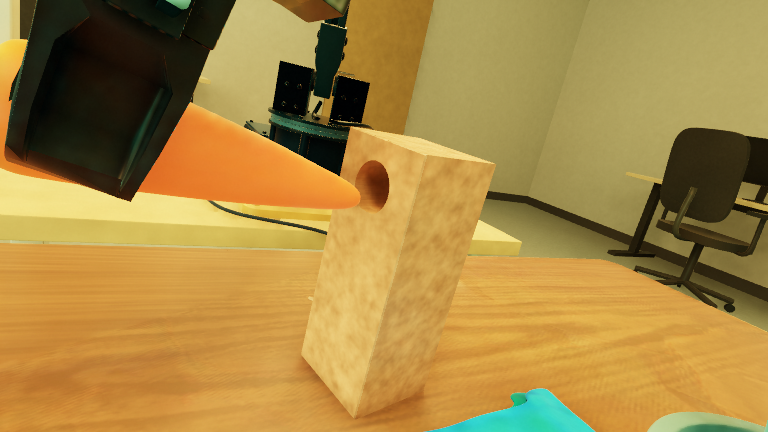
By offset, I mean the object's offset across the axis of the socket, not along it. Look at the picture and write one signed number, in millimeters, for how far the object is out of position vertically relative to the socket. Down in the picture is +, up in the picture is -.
+4.4 mm
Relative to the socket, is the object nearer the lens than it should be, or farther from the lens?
Nearer
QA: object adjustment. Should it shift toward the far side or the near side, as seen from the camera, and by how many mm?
Far side, 3.4 mm
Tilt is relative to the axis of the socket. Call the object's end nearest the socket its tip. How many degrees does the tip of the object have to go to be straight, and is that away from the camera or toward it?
9°, away from the camera
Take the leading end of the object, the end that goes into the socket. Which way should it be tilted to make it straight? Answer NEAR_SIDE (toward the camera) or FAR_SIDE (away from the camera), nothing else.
FAR_SIDE
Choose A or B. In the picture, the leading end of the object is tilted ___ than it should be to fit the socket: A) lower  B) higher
A
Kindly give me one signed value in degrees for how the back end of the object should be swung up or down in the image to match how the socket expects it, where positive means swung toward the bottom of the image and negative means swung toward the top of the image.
+12°
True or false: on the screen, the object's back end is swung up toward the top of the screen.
True
